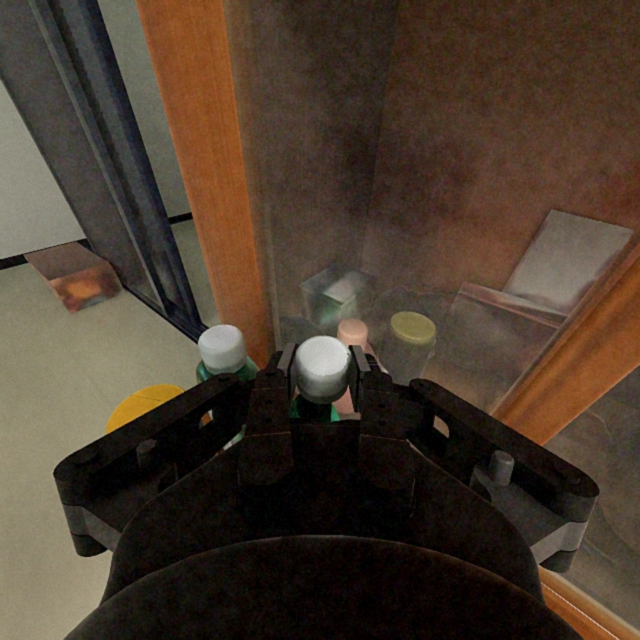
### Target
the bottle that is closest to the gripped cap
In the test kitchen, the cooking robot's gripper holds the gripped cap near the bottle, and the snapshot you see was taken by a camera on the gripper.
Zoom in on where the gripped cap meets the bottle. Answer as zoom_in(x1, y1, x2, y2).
zoom_in(260, 320, 380, 440)
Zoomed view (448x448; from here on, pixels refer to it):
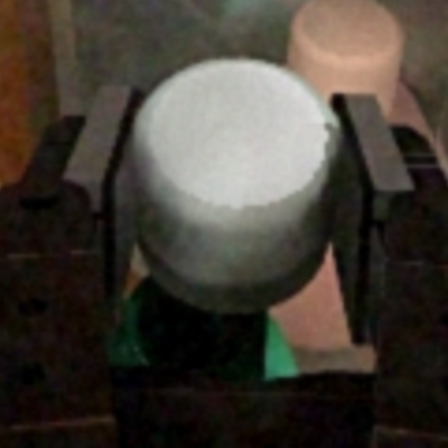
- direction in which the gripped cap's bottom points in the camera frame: [-0.03, 0.70, 0.71]
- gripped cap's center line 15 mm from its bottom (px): [236, 167]
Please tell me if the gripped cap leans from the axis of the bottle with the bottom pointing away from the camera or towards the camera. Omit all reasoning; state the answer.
away
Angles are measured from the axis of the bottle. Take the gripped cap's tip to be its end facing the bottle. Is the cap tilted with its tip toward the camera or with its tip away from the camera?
It's tilted 6° with its tip away from the camera.
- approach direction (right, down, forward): [-0.03, 0.77, 0.63]
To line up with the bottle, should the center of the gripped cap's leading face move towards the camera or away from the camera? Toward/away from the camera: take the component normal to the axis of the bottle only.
towards
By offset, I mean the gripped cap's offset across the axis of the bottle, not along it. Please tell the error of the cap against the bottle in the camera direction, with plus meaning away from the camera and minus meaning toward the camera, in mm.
+12 mm
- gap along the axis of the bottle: 8 mm
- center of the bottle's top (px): [196, 316]
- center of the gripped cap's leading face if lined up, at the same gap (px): [197, 287]
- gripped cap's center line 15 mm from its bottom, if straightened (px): [237, 158]
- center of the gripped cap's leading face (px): [233, 222]
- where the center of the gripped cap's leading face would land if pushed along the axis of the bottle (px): [231, 252]
